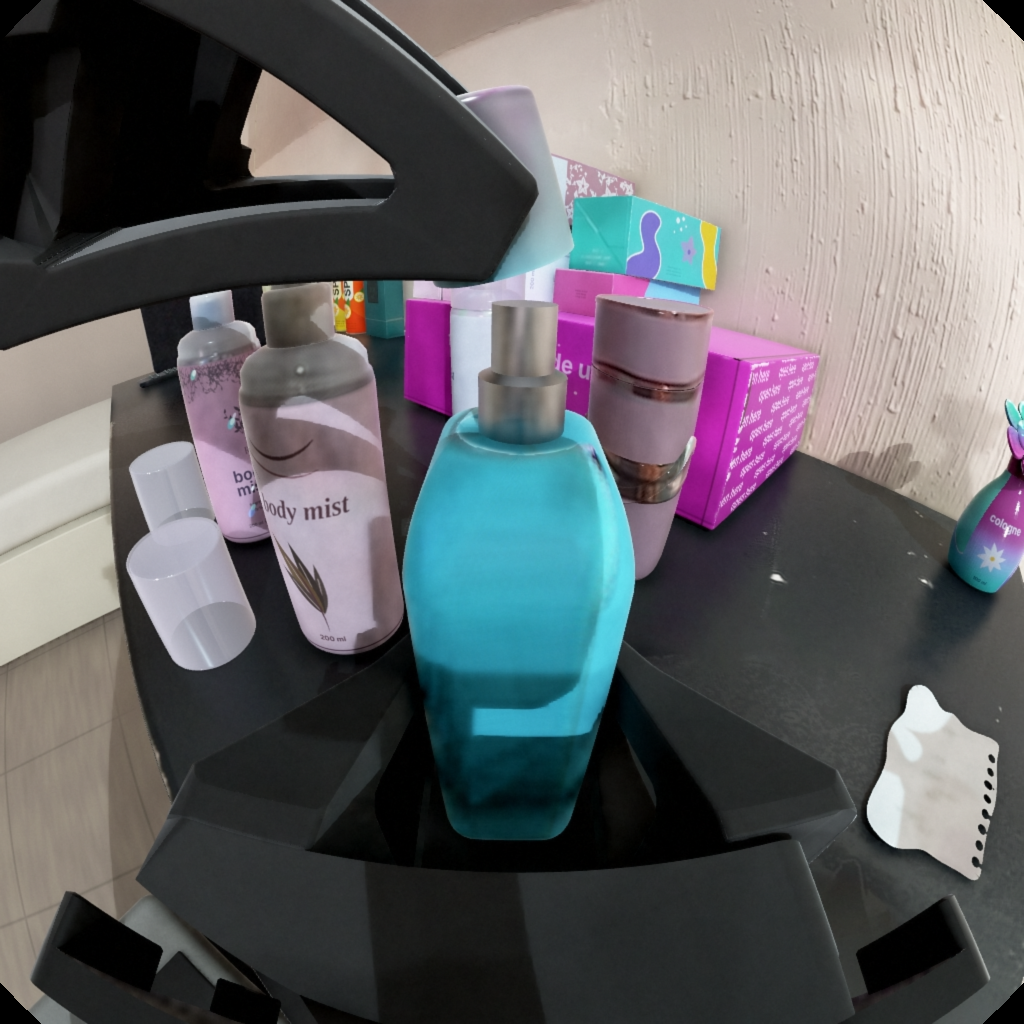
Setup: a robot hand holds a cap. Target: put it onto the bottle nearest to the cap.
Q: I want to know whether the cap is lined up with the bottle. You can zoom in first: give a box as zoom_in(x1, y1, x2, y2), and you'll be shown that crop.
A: zoom_in(390, 200, 620, 430)
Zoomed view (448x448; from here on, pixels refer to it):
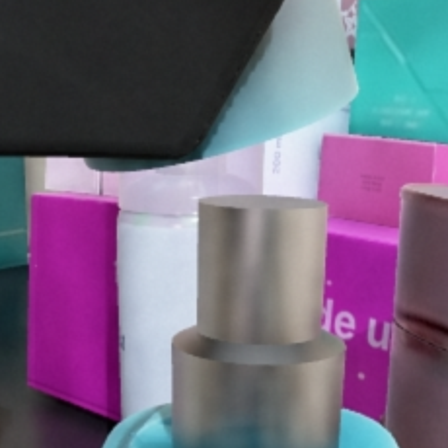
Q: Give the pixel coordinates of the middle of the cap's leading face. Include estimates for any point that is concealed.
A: [219, 117]
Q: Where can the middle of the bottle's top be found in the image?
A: [262, 201]
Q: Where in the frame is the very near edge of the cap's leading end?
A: [224, 153]
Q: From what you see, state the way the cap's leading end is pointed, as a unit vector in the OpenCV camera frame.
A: [0.26, 0.69, 0.67]
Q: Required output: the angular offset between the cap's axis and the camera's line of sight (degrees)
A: 77°
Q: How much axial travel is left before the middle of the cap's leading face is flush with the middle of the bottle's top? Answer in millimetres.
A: 7 mm
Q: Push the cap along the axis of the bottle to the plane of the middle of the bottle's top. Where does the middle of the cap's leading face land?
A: [218, 201]
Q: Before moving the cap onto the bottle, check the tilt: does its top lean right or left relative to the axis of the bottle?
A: Left
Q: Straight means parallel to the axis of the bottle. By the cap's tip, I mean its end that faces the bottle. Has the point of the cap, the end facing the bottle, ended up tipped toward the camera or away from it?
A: Away from it
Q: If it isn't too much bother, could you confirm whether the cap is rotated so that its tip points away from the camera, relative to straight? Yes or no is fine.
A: Yes
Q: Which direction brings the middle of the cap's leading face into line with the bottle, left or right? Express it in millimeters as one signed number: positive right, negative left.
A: +3
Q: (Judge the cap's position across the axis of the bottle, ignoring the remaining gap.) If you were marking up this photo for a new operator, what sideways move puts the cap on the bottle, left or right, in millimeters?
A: Right, 3 mm
